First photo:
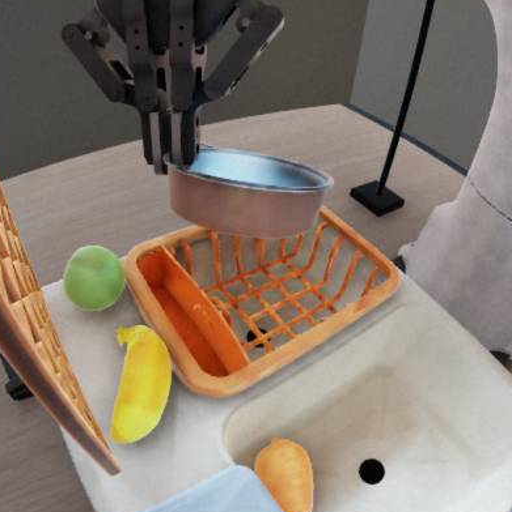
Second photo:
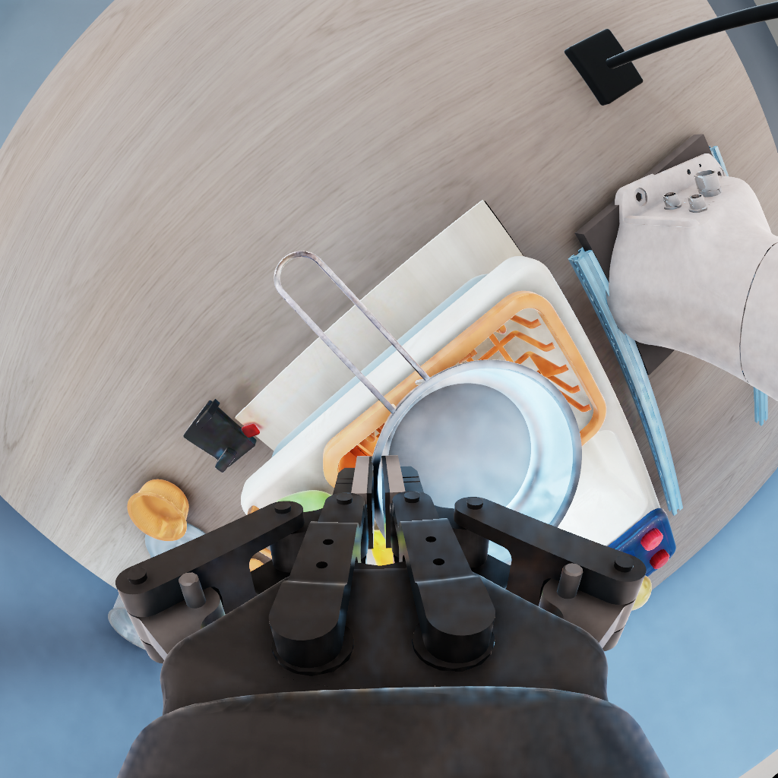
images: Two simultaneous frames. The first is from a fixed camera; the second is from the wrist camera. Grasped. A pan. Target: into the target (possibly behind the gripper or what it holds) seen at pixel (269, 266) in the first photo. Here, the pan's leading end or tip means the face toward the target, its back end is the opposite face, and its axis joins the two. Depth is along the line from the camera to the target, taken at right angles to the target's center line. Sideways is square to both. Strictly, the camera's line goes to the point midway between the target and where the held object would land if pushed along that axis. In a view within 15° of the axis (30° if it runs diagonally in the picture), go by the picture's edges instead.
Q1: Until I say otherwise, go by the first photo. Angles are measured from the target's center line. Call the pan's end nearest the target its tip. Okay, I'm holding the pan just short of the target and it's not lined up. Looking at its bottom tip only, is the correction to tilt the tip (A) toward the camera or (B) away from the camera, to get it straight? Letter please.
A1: B
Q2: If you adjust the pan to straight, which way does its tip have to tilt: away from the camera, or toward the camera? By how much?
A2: Away from the camera, 19 degrees
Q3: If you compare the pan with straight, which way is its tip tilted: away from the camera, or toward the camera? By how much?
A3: Toward the camera, 19 degrees
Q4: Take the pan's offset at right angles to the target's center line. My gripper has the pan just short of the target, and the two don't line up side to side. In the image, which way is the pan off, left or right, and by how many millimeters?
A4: Left, 20 mm
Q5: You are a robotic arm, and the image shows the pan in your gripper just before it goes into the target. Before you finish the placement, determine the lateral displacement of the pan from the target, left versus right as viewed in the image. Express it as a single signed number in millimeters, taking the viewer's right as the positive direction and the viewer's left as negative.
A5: -20 mm
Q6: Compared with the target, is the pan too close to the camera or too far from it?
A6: Too far
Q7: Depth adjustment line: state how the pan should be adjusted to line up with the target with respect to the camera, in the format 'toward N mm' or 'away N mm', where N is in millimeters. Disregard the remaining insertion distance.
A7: toward 13 mm
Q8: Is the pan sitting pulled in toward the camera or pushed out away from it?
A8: Pushed out away from the camera, 13 mm.
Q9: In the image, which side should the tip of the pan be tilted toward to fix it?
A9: Right
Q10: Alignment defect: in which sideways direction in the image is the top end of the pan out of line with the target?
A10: Right
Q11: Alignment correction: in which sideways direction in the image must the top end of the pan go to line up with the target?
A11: Left
